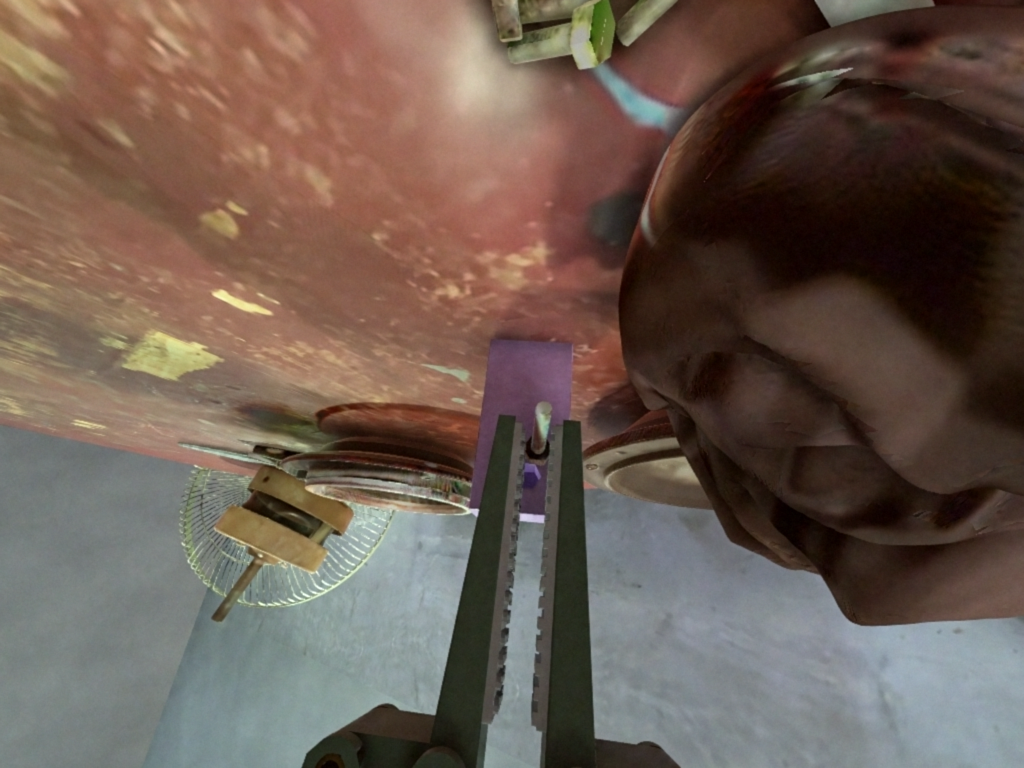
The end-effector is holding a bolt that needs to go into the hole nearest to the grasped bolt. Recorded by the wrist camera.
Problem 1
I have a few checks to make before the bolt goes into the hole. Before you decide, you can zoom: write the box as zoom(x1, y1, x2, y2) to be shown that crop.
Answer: zoom(460, 390, 600, 530)
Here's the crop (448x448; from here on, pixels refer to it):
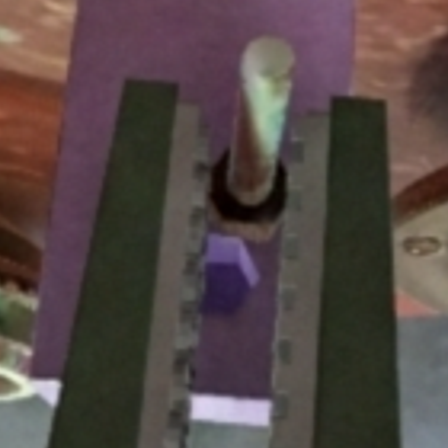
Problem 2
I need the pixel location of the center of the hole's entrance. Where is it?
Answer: [213, 273]
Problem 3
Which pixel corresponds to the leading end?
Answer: [247, 202]
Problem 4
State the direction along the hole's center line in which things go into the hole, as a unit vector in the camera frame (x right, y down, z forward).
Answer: [0.06, 0.41, 0.91]
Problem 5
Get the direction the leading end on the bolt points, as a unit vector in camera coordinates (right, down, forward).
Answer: [0.01, 0.57, 0.82]
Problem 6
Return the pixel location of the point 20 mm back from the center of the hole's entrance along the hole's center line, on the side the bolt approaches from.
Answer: [207, 231]
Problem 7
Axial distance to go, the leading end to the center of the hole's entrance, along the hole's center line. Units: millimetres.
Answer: Unclear from nearly end-on: about 21 to 38 mm. A look from the side would help.
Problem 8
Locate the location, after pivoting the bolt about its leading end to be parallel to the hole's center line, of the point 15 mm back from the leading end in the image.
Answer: [246, 157]
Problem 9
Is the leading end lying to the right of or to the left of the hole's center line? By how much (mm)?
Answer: 4.0 mm right
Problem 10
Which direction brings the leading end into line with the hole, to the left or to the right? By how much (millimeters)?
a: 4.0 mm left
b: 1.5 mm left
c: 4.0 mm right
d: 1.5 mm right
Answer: a
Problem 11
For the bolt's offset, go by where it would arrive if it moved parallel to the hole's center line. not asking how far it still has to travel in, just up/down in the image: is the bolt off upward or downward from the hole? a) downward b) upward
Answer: b
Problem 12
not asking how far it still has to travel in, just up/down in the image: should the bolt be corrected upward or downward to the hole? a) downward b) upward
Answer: a
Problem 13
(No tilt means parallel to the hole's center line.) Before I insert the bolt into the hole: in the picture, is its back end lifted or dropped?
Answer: Lifted
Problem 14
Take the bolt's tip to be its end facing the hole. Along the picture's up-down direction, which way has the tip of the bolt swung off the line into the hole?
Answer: Downward
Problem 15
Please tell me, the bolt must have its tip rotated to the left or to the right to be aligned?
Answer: To the right.
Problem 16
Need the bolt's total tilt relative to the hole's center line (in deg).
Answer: 11
